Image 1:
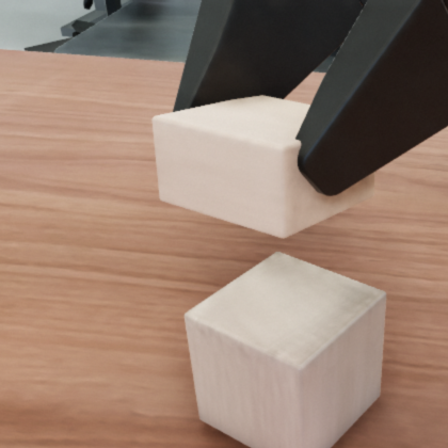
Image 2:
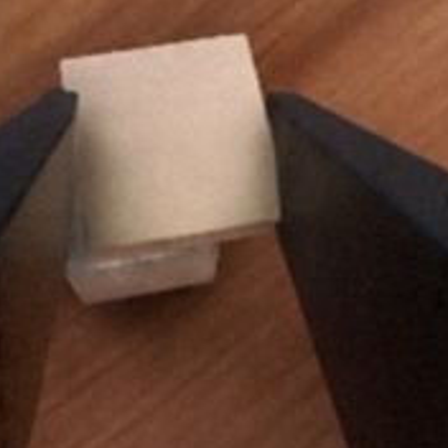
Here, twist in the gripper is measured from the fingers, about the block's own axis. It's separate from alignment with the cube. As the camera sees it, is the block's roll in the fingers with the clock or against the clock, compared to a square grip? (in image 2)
against the clock
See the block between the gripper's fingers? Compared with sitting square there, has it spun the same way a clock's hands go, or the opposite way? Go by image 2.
It has spun the opposite way to a clock's hands, by 10°.
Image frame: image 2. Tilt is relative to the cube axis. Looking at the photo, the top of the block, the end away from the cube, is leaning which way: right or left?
right
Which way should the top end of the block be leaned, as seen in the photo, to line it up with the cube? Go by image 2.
Left
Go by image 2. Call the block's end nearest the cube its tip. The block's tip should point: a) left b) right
b
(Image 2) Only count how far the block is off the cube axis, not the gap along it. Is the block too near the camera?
Yes
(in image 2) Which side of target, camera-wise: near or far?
Near.
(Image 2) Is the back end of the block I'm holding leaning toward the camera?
Yes.
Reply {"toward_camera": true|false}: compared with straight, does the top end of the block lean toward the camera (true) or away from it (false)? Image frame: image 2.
{"toward_camera": true}
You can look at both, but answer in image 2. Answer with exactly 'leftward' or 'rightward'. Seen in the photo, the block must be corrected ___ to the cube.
leftward
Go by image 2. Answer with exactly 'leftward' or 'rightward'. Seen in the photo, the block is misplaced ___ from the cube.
rightward
